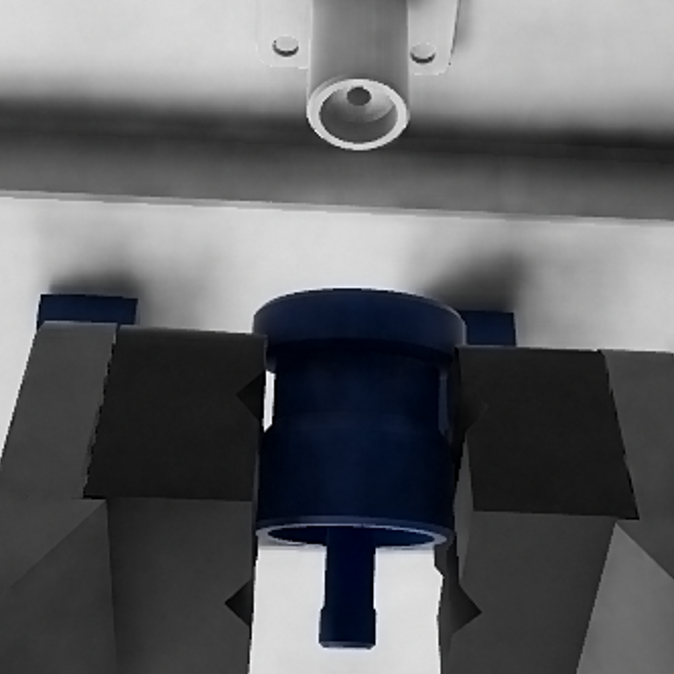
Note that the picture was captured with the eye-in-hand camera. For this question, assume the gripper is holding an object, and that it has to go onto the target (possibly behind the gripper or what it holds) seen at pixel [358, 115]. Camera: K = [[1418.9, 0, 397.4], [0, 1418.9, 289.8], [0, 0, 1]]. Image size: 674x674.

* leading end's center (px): (359, 317)
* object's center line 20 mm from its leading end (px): (348, 614)
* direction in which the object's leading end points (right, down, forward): [0.03, -0.96, 0.29]
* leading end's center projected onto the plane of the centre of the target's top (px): (360, 95)
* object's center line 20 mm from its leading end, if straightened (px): (358, 578)

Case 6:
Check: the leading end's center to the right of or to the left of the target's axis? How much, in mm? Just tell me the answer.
right, 0.1 mm

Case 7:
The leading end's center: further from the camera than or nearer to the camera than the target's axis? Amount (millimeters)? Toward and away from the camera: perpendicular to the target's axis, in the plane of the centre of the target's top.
nearer, 2.1 mm

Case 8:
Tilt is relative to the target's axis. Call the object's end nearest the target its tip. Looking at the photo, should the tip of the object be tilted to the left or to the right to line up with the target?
To the left.

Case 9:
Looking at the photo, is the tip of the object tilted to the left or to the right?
To the right.

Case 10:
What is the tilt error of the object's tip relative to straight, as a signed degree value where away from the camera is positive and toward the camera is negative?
-23°

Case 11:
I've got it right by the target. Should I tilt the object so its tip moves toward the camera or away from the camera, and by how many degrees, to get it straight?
Tip away from the camera, 23°
